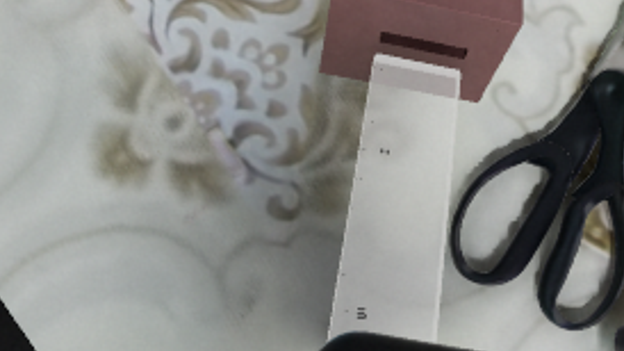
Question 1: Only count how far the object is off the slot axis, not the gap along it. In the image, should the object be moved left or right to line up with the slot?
Right
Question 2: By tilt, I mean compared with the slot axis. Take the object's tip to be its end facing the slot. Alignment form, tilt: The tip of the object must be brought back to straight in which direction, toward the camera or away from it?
The tip must be brought back 3.5° away from the camera.
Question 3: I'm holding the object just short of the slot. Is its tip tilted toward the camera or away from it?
Toward the camera.
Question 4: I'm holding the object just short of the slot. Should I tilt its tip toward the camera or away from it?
Away from the camera.
